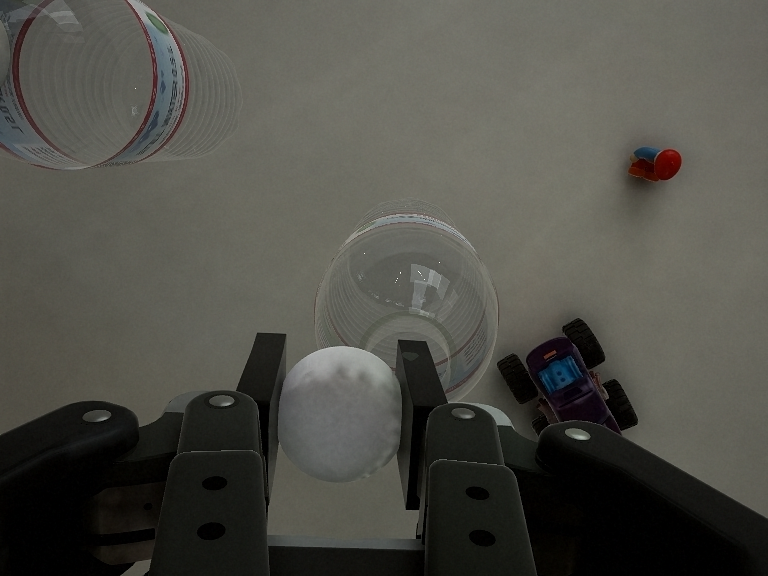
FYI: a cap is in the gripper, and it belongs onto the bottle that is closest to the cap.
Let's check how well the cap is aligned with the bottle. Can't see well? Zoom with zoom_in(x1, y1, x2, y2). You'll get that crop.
zoom_in(170, 206, 540, 576)
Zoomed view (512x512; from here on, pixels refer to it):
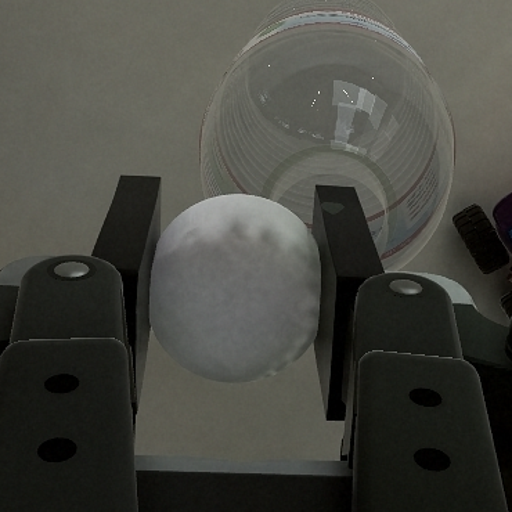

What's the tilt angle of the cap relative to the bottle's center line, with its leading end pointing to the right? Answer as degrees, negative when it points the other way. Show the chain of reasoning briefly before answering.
Leading end at (237, 275)
10 mm back along its center line: (236, 301)
If it were straight, that would be at (231, 301)
The difference has a component of 5.3 px to the right
At about 6.51 px/mm, that's 5.3 / 6.51 = 0.8 mm
Its rear end leans asin(0.8 / 10) = 5° that way, so its leading end points to the left
So: -5

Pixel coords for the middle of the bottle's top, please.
(328, 230)

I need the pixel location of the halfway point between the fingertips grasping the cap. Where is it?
(238, 241)

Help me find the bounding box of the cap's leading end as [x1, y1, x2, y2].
[150, 193, 322, 354]

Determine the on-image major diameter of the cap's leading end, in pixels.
173 px

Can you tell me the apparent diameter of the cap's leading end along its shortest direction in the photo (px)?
160 px

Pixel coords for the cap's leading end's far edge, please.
(231, 354)

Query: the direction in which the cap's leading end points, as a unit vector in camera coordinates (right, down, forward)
[-0.06, -0.22, 0.97]

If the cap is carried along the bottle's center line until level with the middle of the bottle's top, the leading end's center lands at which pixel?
(246, 229)
